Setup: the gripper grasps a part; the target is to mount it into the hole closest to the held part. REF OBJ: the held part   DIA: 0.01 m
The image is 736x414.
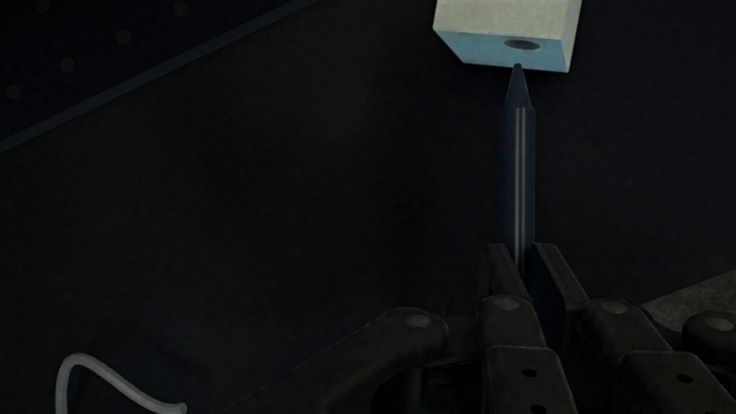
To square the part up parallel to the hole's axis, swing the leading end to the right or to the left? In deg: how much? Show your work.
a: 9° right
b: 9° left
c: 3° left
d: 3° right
Leading end at (517, 63)
50 mm back along its center line: (516, 232)
If it were straight, that would be at (487, 230)
The difference has a component of 28.3 px to the right
At about 3.5 px/mm, that's 28.3 / 3.5 = 8.1 mm
Its tail end leans asin(8.1 / 50) = 9° that way, so its leading end points to the left
Answer: a

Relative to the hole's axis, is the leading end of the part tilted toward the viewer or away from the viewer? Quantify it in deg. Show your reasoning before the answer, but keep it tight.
If it were straight, the part would be seen about 78° from end-on
It's seen about 70° from end-on
Its tail end leans 78 - 70 = 8° toward the viewer, so its leading end points away from the viewer
Answer: 8° away

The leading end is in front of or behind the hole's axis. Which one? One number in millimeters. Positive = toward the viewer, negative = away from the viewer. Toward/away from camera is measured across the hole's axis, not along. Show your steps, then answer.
Leading end at (517, 63), hole at (521, 44)
Gap along the axis ≈ 7.2 mm
Pushed straight in, it lands at (522, 39)
Its miss has a component of 5.3 px toward the viewer
Scale that way ≈ 0.84 px/mm
Offset = 5.3 / 0.84 = 6.3 mm
Answer: 6.3

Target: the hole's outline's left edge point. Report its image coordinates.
(503, 42)

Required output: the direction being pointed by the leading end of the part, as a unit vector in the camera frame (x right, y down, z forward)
[0.04, -0.99, 0.12]

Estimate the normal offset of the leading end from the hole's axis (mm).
6.3
